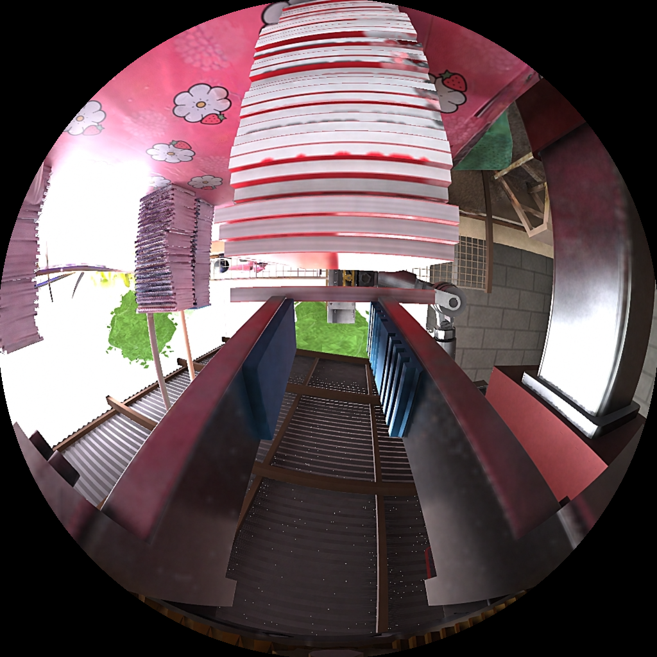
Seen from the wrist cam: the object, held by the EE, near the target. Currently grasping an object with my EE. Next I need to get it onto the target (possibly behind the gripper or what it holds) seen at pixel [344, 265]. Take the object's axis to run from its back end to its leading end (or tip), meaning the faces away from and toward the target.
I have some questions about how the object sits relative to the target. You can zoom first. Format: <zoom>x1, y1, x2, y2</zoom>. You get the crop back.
<zoom>160, 50, 560, 450</zoom>
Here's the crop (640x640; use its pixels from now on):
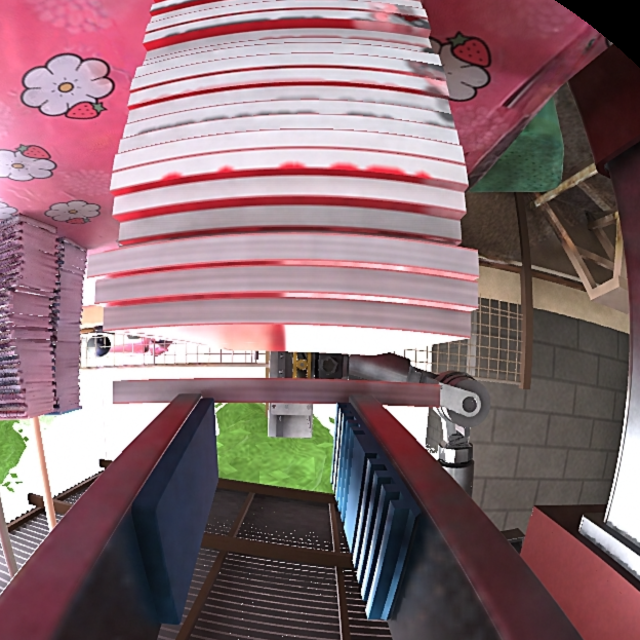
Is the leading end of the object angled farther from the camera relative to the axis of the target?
yes
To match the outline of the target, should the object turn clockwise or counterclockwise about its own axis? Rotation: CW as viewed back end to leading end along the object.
counterclockwise
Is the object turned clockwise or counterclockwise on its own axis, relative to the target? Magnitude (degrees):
7° clockwise
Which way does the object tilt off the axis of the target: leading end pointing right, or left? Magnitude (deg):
1° left
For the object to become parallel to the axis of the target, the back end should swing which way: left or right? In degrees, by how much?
1° left
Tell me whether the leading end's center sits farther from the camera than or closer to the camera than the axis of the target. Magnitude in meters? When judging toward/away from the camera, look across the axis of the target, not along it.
Unclear from this view: probably between 0.0080 m closer and 0.0170 m farther. A closer look or another angle would help.
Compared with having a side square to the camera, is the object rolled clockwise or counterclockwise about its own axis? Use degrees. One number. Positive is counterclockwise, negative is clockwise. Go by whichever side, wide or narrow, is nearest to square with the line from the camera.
-1
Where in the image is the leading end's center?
(274, 382)
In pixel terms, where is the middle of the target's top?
(294, 344)
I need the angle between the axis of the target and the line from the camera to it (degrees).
87
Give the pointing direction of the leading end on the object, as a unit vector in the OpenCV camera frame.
[0.01, -0.99, -0.16]
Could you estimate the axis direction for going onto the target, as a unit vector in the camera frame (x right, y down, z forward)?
[0.02, -0.98, -0.22]
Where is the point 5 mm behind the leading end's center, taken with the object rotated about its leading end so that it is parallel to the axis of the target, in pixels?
(274, 395)
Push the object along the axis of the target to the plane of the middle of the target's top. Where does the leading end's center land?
(275, 345)
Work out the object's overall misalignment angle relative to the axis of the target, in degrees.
4
